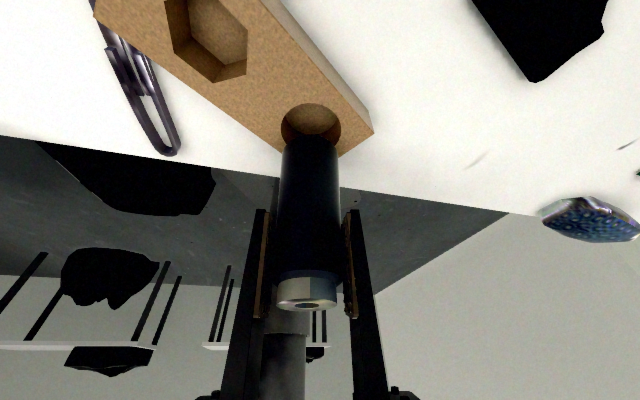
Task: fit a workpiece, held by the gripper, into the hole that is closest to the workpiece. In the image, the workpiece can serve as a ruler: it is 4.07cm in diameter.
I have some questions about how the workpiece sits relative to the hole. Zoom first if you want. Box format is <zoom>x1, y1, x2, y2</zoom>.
<zoom>130, 0, 440, 310</zoom>
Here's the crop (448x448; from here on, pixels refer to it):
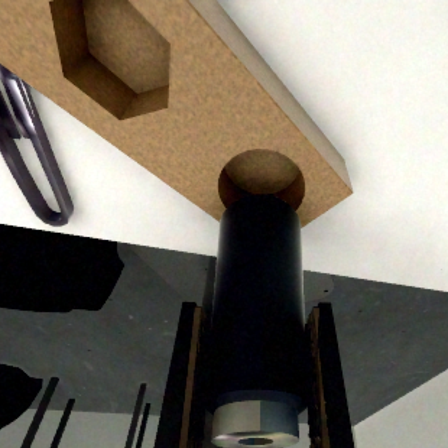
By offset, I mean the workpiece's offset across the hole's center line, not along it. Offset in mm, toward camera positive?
-13.8 mm
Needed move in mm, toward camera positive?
13.8 mm
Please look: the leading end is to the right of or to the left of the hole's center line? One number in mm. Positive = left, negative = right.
+0.2
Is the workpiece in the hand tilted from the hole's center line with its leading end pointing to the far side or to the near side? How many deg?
1° to the near side
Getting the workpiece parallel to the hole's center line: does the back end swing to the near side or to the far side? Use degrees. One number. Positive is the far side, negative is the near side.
-1
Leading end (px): (260, 225)
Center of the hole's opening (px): (261, 190)
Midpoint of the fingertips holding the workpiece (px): (258, 318)
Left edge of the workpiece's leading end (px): (221, 224)
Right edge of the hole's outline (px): (305, 192)
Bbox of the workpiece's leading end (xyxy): [221, 192, 298, 251]
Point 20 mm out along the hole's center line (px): (261, 217)
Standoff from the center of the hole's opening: 9.3 mm
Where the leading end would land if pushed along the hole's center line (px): (260, 213)
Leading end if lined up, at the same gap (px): (261, 202)
